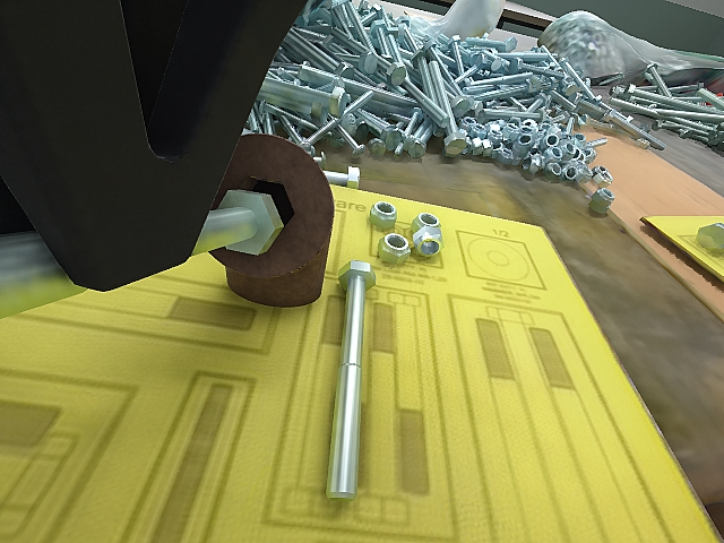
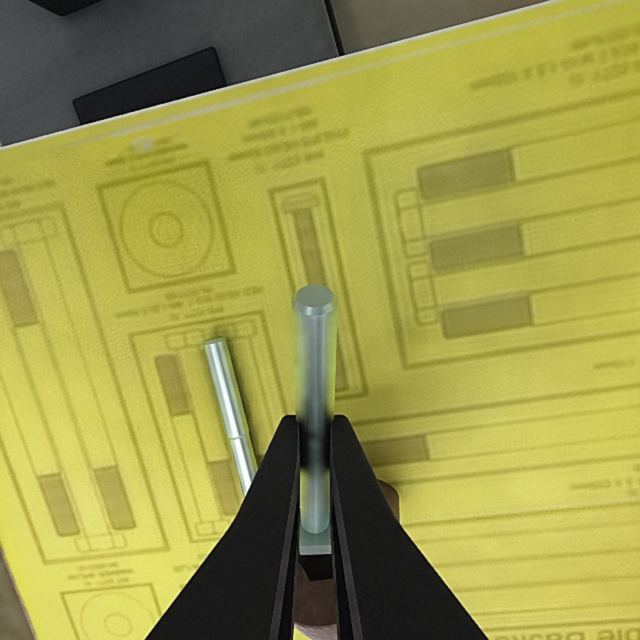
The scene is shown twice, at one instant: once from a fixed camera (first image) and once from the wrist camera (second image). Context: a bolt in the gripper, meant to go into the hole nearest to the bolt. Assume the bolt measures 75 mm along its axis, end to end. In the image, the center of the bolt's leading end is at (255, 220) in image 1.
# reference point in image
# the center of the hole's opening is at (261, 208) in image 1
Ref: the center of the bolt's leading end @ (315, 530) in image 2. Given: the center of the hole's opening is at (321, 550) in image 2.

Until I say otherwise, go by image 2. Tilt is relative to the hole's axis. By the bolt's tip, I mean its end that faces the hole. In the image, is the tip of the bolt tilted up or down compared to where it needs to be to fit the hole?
down
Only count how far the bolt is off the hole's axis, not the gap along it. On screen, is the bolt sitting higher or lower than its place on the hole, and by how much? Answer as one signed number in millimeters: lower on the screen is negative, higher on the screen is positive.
+2.9 mm
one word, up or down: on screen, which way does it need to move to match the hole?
down
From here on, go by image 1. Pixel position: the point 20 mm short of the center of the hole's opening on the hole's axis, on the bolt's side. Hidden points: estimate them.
(237, 207)
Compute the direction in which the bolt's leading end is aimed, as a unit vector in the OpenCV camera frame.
[0.20, -0.26, 0.95]
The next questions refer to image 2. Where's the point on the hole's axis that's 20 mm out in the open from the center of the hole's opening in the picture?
(301, 520)
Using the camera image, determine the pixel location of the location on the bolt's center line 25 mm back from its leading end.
(315, 474)
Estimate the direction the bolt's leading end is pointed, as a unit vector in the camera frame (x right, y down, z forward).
[0.00, 0.76, 0.65]
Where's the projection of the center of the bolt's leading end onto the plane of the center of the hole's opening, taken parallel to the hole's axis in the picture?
(320, 538)
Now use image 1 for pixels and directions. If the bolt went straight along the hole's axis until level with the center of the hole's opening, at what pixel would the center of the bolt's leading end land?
(261, 219)
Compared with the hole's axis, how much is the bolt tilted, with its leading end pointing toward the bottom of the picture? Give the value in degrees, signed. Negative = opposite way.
-5
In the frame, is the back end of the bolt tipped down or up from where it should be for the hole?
down
